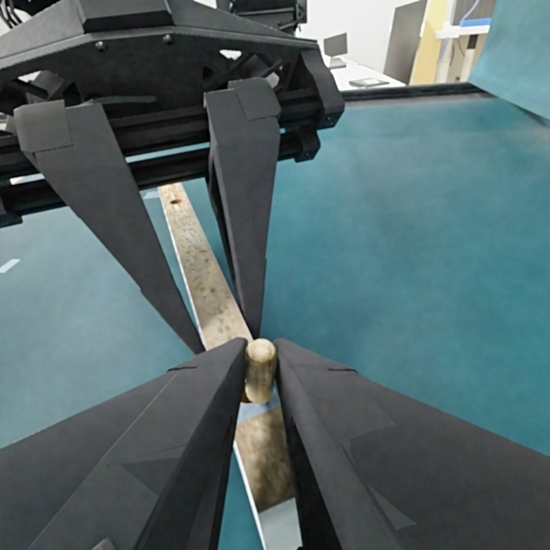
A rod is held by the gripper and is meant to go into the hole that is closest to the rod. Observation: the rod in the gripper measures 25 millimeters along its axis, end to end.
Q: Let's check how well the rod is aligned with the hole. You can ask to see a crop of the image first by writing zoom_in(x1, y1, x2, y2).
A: zoom_in(170, 280, 330, 440)
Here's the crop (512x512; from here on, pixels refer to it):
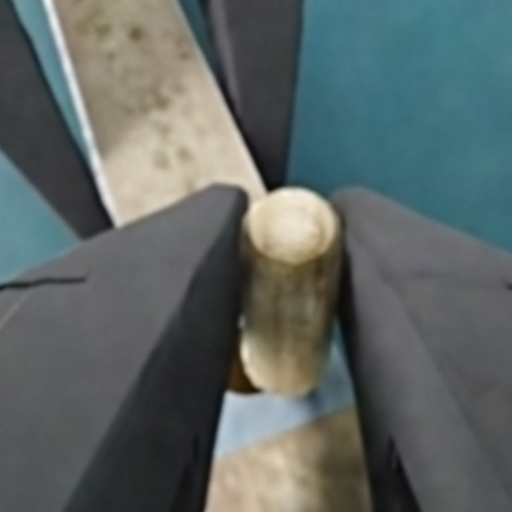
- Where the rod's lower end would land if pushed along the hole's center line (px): [290, 380]
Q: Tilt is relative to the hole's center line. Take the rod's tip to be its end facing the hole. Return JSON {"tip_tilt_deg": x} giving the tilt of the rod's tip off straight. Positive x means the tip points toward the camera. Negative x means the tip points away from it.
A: {"tip_tilt_deg": -12}
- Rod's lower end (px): [287, 362]
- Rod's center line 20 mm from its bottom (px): [291, 256]
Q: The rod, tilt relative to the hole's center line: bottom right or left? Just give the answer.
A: Left
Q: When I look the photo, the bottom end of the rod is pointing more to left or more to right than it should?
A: left
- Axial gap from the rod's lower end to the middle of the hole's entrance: 3 mm
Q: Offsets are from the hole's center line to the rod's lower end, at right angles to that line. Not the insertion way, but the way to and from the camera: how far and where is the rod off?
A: 3 mm too close to the camera
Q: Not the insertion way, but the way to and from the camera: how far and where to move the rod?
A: 3 mm farther from the camera
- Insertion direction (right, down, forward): [0.07, 0.80, 0.59]
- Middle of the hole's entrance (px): [250, 359]
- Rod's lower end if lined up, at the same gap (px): [246, 341]
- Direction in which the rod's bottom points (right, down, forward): [-0.05, 0.68, 0.74]
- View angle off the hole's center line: 36°
